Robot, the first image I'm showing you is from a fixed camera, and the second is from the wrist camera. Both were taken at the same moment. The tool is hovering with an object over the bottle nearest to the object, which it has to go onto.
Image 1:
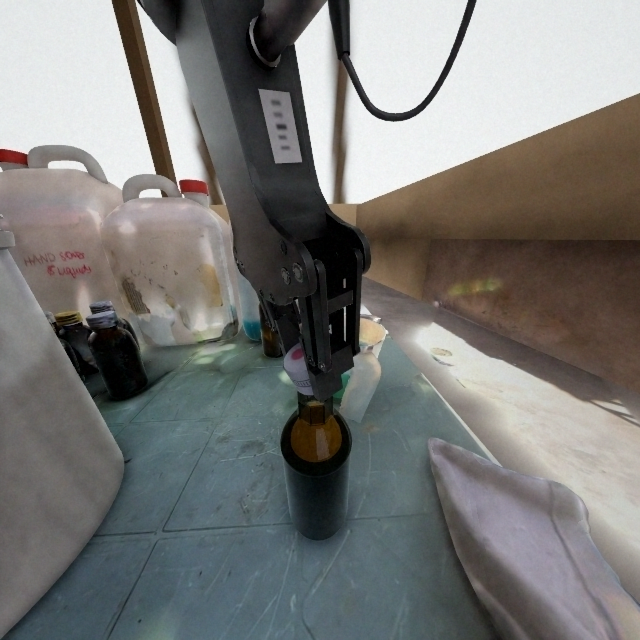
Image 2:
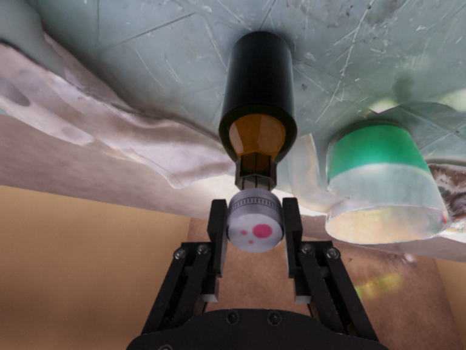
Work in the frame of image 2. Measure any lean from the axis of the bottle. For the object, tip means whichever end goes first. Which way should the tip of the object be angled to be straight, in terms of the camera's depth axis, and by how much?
Toward the camera, 24°

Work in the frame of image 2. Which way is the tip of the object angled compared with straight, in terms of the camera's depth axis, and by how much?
Away from the camera, 24°

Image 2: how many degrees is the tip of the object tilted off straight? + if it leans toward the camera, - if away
-24°

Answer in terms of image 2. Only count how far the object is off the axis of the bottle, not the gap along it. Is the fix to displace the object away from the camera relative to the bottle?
No

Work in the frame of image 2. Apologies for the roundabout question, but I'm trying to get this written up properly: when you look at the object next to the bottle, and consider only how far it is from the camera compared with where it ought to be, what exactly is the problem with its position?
It's too far from the camera

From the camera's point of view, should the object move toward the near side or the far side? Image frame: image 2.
Toward the near side.
